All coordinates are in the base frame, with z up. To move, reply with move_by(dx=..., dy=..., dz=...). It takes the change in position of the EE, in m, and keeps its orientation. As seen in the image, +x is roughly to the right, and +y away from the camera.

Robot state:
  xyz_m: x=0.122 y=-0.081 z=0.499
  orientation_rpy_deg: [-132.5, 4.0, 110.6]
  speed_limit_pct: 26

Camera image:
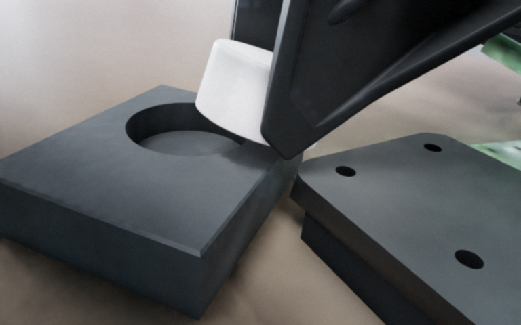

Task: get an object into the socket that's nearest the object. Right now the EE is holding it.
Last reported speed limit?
26%

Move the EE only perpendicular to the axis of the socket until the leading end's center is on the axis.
move_by(dx=-0.023, dy=0.008, dz=0.000)
